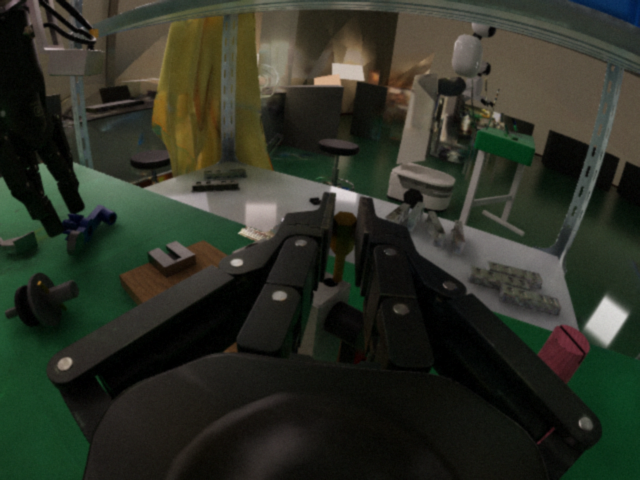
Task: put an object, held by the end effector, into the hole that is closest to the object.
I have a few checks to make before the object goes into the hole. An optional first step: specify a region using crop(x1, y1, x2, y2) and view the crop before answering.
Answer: crop(280, 200, 380, 300)
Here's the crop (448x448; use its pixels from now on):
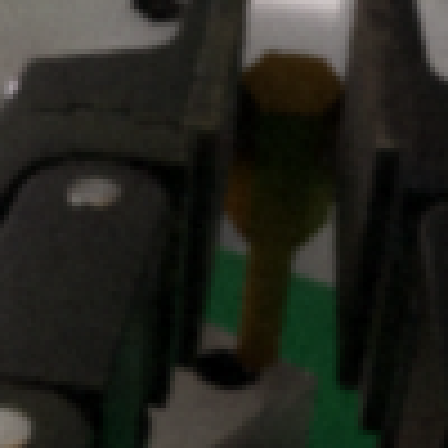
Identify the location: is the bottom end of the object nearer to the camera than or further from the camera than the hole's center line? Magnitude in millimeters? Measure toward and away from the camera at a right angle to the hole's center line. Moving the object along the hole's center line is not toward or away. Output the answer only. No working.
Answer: 2 mm further
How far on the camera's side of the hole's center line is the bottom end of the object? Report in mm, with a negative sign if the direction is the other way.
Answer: -2
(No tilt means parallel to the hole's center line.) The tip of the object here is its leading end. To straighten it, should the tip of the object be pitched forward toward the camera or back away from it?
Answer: The tip should be pitched forward toward the camera.
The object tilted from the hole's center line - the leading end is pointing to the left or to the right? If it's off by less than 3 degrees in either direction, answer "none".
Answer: none
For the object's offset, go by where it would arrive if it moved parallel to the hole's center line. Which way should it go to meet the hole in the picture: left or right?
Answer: Left
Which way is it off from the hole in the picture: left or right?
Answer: Right
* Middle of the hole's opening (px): (227, 369)
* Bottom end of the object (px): (256, 359)
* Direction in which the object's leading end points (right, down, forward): [-0.05, 0.75, 0.66]
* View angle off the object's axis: 42 degrees
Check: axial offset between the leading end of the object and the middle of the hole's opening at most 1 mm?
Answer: Yes
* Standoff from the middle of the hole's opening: 1 mm
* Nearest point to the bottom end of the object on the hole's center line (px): (227, 363)
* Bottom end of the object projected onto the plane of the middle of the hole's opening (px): (255, 365)
